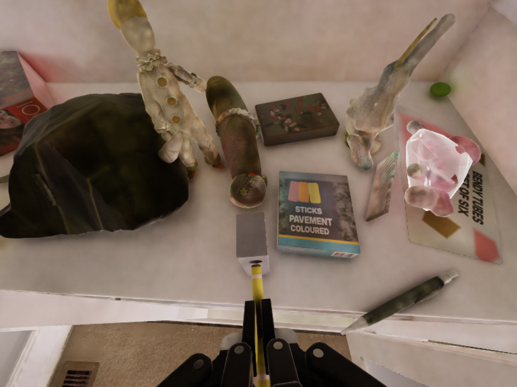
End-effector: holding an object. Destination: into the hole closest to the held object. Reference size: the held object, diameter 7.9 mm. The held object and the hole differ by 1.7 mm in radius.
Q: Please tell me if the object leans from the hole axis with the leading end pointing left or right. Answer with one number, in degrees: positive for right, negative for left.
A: -1
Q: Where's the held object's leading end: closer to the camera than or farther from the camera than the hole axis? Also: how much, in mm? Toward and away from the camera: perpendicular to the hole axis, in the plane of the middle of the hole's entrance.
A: Hard to tell from this view: probably between 8.0 mm closer and 7.0 mm farther. I'd look again from closer, or from another side.
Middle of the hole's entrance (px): (255, 261)
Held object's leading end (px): (255, 265)
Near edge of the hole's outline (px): (255, 260)
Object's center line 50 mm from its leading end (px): (261, 341)
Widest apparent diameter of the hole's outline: 14 px
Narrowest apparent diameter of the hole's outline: 3 px
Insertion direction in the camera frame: [-0.06, -0.85, 0.52]
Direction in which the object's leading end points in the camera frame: [-0.08, -0.85, 0.52]
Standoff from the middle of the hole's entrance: 3.0 mm
